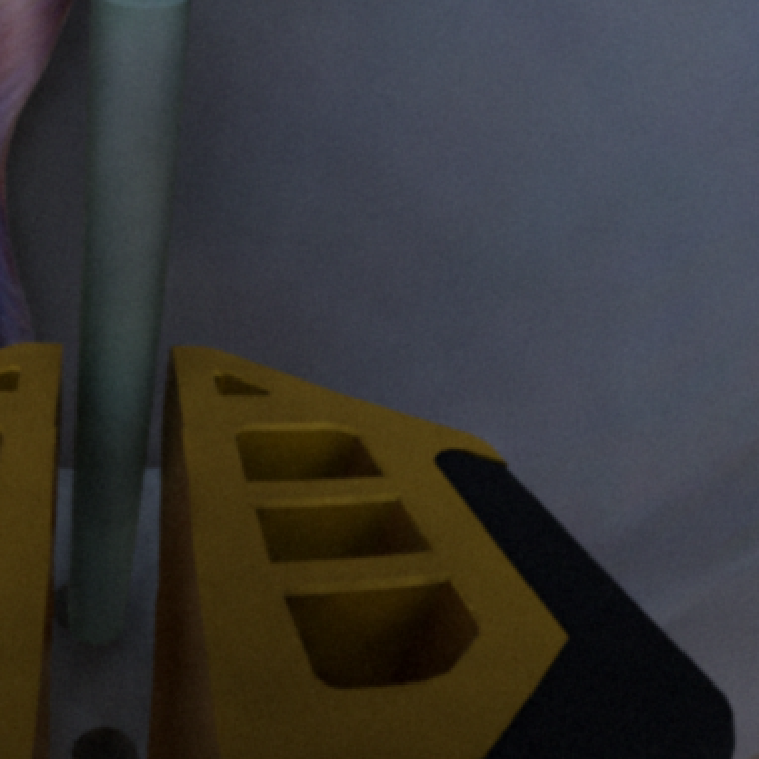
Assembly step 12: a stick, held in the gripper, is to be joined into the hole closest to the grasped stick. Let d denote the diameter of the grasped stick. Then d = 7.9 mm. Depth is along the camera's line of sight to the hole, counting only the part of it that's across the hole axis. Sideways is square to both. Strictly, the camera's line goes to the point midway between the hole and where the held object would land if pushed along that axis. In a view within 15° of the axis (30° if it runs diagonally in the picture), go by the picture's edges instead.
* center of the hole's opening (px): (81, 607)
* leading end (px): (96, 621)
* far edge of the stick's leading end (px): (110, 602)
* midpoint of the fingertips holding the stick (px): (115, 372)
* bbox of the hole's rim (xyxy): [50, 581, 111, 634]
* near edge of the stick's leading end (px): (81, 641)
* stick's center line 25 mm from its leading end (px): (104, 530)
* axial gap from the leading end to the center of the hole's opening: 9.6 mm
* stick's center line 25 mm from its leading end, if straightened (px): (148, 553)
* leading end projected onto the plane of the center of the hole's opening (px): (80, 641)

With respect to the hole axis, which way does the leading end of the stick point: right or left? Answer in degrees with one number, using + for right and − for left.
14

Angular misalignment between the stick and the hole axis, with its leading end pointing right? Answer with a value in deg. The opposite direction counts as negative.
14

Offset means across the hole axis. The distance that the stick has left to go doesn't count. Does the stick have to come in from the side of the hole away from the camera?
No
